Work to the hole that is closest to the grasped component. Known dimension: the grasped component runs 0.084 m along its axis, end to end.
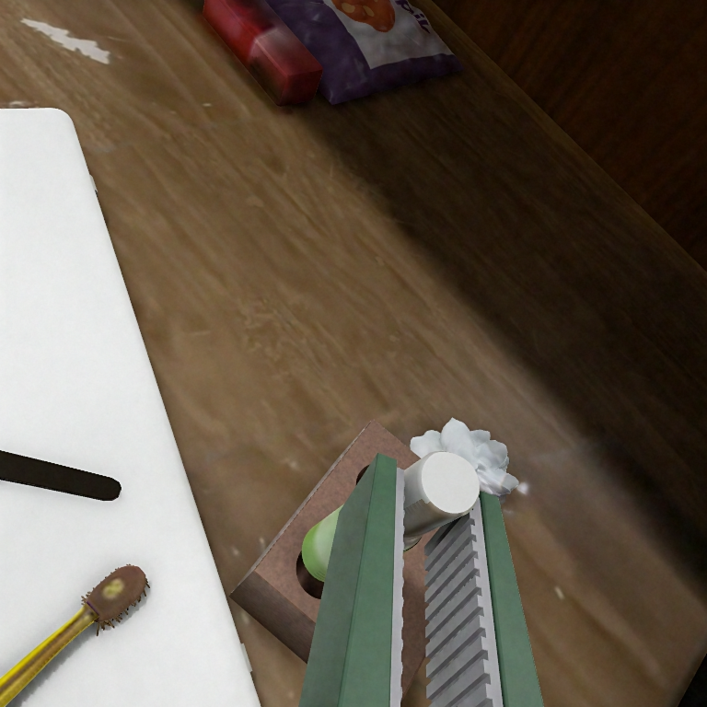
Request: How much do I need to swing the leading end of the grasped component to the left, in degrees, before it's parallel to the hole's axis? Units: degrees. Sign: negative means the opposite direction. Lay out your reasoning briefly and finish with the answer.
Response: Leading end at x=328, y=552
50 mm back along its center line: x=385, y=518
If it were straight, that would be at x=387, y=506
The difference has a component of 2.5 px to the left
At about 3.57 px/mm, that's 2.5 / 3.57 = 0.7 mm
Its back end leans asin(0.7 / 50) = 1° that way, so its leading end points to the right
Answer: 1
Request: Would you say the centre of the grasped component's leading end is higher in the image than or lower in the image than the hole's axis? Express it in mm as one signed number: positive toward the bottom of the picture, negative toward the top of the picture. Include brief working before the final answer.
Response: Leading end at x=328, y=552, hole at x=325, y=568
Gap along the axis ≈ 16.9 mm
Pushed straight in, it lands at x=313, y=564
Its miss has a component of 3.3 px toward the top of the picture
Scale that way ≈ 2.95 px/mm
Offset = 3.3 / 2.95 = 1.1 mm
Answer: -1.1
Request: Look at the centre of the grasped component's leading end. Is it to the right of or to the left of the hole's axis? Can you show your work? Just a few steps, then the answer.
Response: Leading end at x=328, y=552, hole at x=325, y=568
Gap along the axis ≈ 16.9 mm
Pushed straight in, it lands at x=313, y=564
Its miss has a component of 11.7 px to the left
Scale that way ≈ 2.75 px/mm
Offset = 11.7 / 2.75 = 4.3 mm
Answer: left
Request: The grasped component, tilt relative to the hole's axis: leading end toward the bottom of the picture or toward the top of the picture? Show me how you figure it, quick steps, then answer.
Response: Leading end at x=328, y=552
50 mm back along its center line: x=385, y=518
If it were straight, that would be at x=387, y=506
The difference has a component of 12.3 px toward the bottom of the picture
At about 3.78 px/mm, that's 12.3 / 3.78 = 3.3 mm
Its back end leans asin(3.3 / 50) = 4° that way, so its leading end points toward the top of the picture
Answer: up
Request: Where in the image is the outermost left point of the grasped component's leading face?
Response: x=300, y=550
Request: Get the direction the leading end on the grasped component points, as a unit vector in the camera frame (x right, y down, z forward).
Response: [-0.33, 0.44, 0.83]
